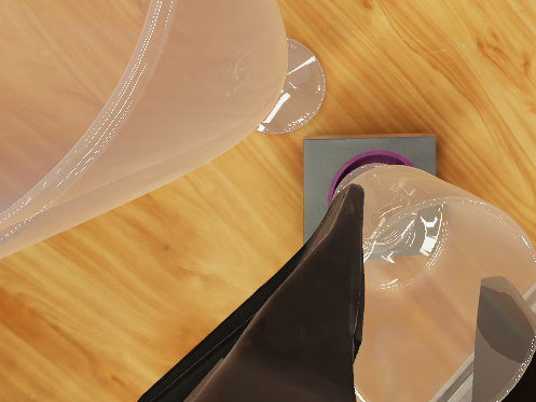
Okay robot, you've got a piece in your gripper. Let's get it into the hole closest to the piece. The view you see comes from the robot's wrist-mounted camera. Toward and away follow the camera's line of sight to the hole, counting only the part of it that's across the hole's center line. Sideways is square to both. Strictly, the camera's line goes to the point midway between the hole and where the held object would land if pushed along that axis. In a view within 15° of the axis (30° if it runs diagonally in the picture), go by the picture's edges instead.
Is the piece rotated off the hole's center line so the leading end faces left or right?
left
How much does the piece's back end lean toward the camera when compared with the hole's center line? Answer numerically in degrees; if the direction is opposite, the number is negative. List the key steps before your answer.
If it were straight, the piece would be seen about 20° from end-on
It's seen about 19° from end-on
Its back end leans 20 - 19 = 1° toward the camera, so its leading end points away from the camera
Answer: +1
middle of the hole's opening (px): (377, 198)
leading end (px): (375, 206)
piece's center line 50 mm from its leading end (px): (394, 234)
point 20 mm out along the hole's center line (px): (382, 208)
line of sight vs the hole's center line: 19°
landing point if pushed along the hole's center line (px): (372, 201)
